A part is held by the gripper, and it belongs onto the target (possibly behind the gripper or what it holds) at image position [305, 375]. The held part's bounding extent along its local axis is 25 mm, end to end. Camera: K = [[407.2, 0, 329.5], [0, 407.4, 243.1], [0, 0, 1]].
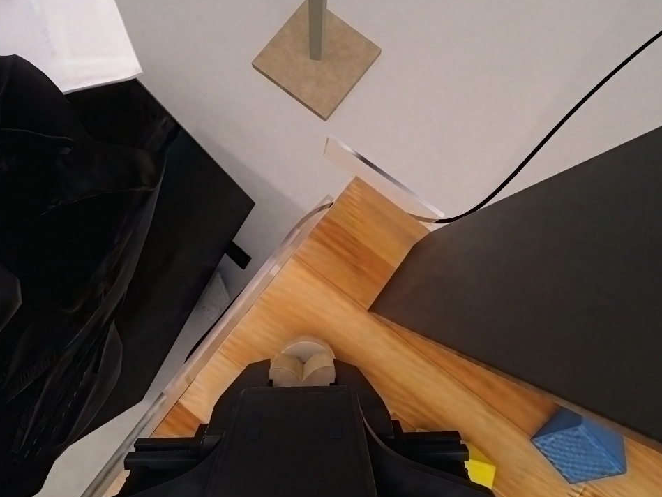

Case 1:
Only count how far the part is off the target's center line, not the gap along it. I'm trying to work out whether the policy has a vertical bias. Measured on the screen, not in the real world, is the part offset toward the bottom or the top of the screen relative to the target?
Bottom
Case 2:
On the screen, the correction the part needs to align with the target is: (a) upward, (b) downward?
(a) upward
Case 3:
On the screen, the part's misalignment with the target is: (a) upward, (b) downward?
(b) downward
